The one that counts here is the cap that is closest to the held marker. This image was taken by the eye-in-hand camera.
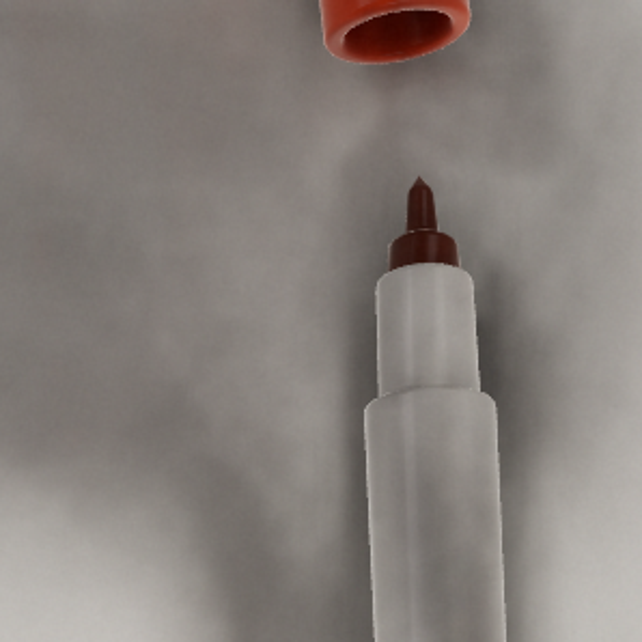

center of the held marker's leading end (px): x=419, y=175
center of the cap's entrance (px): x=397, y=35
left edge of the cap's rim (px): x=344, y=45
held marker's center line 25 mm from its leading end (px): x=429, y=397
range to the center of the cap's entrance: 16.0 cm
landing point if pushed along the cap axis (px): x=400, y=33
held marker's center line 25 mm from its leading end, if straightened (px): x=449, y=405

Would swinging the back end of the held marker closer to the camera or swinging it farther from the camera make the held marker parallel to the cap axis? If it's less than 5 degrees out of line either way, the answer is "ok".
farther
